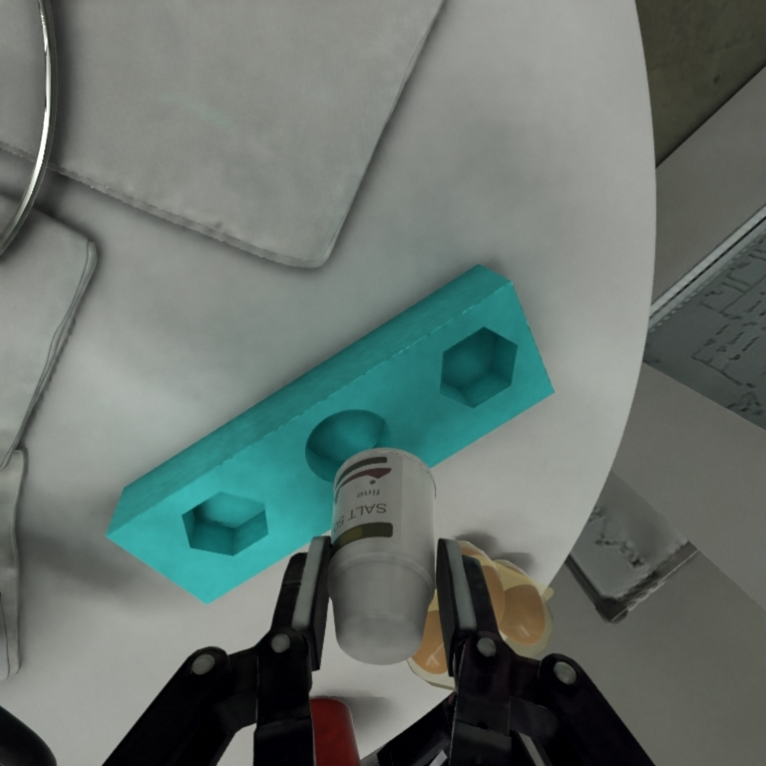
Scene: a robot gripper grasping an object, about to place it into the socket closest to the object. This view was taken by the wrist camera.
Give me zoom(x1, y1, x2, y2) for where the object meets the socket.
zoom(220, 340, 580, 700)
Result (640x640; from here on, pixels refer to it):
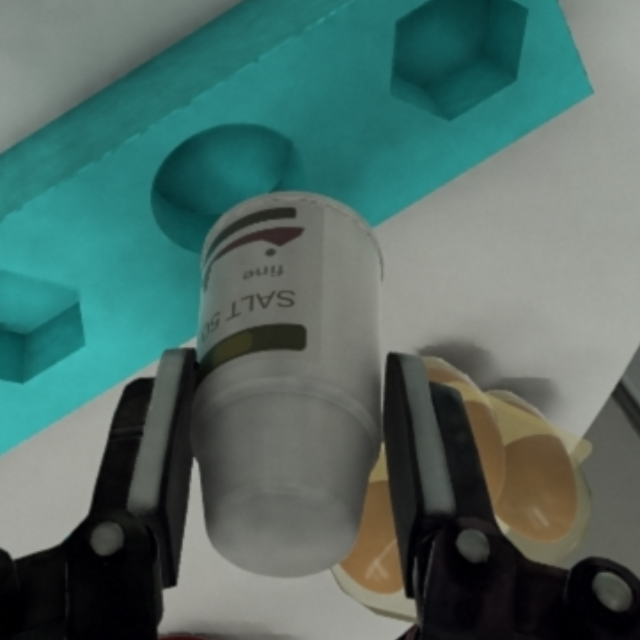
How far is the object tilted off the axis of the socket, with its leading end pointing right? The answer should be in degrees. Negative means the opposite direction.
15
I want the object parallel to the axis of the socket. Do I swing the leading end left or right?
Left
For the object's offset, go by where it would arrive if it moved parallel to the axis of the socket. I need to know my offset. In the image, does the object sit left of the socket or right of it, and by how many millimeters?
Right of it, 9.3 mm
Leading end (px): [292, 262]
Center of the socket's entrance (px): [231, 192]
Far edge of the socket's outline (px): [252, 250]
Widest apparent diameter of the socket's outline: 161 px
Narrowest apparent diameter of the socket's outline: 129 px
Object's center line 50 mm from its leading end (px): [289, 441]
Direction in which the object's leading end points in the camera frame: [0.01, -0.49, 0.87]
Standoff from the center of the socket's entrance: 36.4 mm
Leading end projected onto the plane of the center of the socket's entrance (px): [261, 179]
